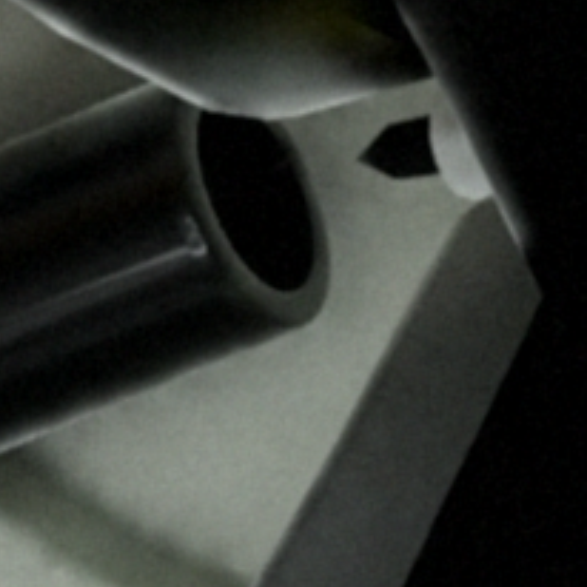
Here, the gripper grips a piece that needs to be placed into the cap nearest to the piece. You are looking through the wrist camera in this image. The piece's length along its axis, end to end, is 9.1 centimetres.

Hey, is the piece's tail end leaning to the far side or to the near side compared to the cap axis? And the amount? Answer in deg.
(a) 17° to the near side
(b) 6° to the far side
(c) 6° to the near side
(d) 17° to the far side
c
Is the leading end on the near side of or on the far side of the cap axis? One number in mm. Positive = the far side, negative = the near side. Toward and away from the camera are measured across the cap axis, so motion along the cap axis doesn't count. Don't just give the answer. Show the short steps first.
Leading end at (354, 159), cap at (256, 193)
Gap along the axis ≈ 4.6 mm
Pushed straight in, it lands at (237, 208)
Its miss has a component of 23.5 px to the near side
Scale that way ≈ 12.43 px/mm
Offset = 23.5 / 12.43 = 1.9 mm
Final answer: -1.9
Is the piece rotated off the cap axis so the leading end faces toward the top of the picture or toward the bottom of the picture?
Up
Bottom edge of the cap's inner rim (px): (297, 291)
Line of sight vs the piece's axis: 62°
